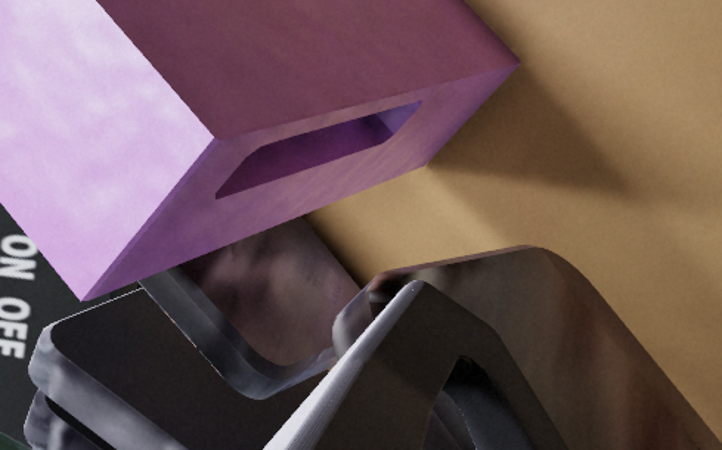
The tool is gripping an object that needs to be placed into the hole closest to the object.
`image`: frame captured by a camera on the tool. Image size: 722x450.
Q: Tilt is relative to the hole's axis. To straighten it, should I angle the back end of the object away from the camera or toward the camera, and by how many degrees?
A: Away from the camera, 8.8 degrees
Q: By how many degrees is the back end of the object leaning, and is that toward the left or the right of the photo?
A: 4.5°, toward the left.
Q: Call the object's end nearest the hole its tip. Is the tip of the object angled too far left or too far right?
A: Too far right
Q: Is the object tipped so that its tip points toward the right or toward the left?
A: Its tip points toward the right.
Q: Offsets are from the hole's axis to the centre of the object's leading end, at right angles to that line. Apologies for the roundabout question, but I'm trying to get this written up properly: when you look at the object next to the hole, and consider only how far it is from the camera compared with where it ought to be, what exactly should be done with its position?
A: Move it farther from the camera
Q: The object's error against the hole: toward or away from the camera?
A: Toward
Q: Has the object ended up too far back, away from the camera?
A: No
